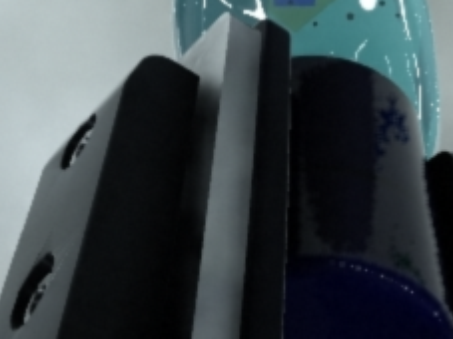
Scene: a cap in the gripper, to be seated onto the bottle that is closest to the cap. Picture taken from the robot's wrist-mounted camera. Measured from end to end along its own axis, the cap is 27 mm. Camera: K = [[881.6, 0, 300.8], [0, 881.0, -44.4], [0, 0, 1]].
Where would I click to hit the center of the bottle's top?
(311, 111)
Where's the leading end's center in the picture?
(311, 138)
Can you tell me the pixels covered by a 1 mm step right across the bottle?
8.8
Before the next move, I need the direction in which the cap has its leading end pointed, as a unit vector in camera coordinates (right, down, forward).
[0.00, -0.54, 0.84]
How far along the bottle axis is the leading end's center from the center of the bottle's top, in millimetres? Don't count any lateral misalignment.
4.6 mm
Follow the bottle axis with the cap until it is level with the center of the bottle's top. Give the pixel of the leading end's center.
(311, 113)
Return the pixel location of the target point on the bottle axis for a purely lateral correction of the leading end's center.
(312, 136)
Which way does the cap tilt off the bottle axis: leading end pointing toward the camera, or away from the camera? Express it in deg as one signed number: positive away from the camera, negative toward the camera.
-6
